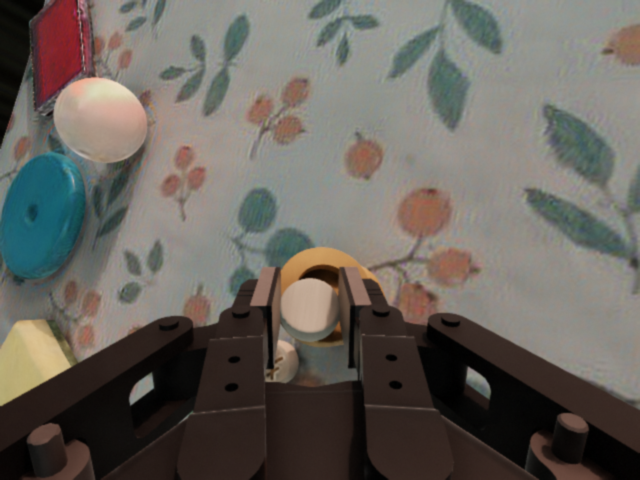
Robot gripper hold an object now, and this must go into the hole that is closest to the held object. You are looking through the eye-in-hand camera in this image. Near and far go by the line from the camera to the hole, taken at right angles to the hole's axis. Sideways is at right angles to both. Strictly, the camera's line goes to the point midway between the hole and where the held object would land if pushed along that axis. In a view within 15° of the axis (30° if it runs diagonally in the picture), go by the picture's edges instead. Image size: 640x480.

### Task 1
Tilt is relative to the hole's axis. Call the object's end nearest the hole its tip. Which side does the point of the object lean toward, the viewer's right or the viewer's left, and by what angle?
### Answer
The viewer's right, 11°
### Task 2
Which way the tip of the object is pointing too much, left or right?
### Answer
It points too much to the right.
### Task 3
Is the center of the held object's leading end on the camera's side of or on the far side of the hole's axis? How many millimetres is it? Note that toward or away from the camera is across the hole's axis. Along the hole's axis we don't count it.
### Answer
Camera's side, 12.9 mm
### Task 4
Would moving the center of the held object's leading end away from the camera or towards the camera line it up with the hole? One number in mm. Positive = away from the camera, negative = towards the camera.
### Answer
12.9
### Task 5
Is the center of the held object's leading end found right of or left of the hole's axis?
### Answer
Left
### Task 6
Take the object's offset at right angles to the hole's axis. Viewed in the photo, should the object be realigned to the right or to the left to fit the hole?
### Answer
Right
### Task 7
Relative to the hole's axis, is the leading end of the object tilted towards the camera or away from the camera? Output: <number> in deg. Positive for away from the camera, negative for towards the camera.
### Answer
-4
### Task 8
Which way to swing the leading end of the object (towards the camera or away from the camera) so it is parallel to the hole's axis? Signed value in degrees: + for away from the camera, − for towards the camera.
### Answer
4
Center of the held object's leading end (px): (310, 314)
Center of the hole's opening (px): (324, 292)
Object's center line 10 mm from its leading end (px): (309, 304)
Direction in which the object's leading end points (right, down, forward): [-0.02, 0.54, 0.84]
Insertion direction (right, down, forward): [-0.16, 0.40, 0.90]
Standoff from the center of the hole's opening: 4.5 mm
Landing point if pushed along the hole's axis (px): (308, 316)
